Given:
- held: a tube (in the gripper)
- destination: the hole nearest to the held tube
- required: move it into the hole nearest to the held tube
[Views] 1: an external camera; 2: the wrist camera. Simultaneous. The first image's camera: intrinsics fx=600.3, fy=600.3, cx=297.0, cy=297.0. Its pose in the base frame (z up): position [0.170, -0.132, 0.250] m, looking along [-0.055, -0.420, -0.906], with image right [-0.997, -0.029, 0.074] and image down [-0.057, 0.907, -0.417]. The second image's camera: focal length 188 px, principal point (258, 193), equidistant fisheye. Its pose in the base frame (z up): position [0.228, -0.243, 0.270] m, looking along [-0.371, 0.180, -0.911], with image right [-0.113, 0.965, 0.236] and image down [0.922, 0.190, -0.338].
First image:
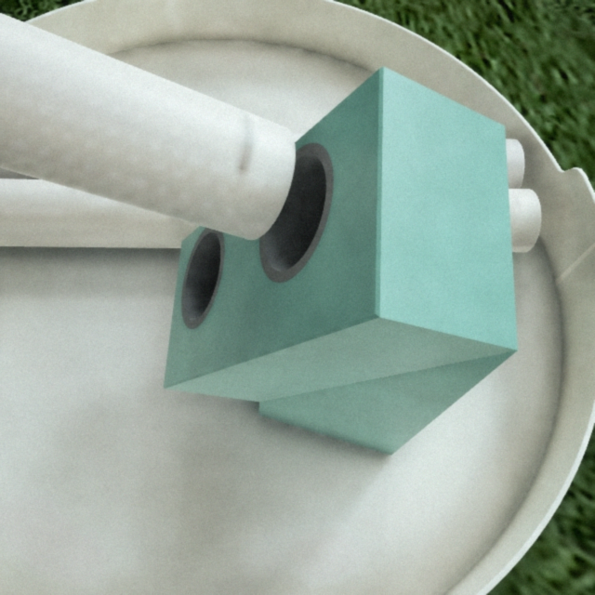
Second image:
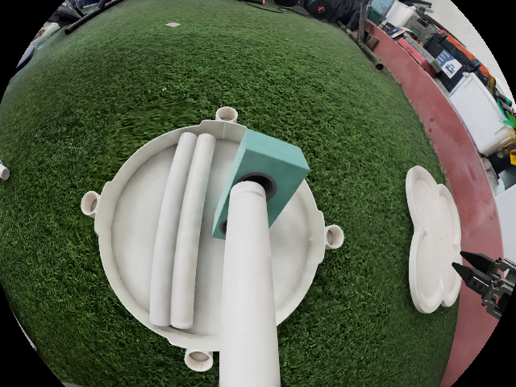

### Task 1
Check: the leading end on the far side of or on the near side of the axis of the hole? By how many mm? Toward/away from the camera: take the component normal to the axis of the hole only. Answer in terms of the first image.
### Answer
5.3 mm to the far side
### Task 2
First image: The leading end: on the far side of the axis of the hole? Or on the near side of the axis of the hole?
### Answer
far side
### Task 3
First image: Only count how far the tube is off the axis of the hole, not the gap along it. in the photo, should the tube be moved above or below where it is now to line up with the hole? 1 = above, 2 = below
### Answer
2
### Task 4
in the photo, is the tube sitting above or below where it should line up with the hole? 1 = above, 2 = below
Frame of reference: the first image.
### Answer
1
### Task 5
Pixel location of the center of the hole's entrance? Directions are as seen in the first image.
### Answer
(293, 212)
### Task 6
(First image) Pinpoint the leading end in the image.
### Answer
(266, 184)
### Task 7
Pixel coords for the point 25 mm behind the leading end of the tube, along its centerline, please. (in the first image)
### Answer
(172, 151)
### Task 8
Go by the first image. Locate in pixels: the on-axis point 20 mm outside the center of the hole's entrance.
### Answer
(220, 189)
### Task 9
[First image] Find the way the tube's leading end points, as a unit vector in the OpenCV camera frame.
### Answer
[0.86, 0.21, 0.47]
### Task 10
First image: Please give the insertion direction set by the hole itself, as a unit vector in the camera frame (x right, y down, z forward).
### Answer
[0.85, 0.21, 0.48]
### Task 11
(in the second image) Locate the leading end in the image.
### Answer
(247, 194)
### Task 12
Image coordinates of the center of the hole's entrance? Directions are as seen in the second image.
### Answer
(256, 189)
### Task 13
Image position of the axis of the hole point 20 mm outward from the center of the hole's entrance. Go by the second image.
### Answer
(256, 205)
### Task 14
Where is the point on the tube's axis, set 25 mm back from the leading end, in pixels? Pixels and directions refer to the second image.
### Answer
(247, 217)
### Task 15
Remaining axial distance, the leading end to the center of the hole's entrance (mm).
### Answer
7.0 mm
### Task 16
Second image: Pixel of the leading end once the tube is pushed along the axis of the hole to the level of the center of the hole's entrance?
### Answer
(247, 189)
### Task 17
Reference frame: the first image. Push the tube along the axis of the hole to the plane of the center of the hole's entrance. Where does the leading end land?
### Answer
(290, 192)
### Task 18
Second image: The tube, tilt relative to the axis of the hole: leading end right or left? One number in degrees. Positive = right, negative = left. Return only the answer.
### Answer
1
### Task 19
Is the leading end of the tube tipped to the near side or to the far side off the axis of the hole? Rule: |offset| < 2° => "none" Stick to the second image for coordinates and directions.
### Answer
none
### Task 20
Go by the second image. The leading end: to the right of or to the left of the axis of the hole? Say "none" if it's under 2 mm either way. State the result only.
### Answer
left
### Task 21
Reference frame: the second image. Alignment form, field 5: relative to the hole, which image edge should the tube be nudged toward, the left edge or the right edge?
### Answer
Right edge
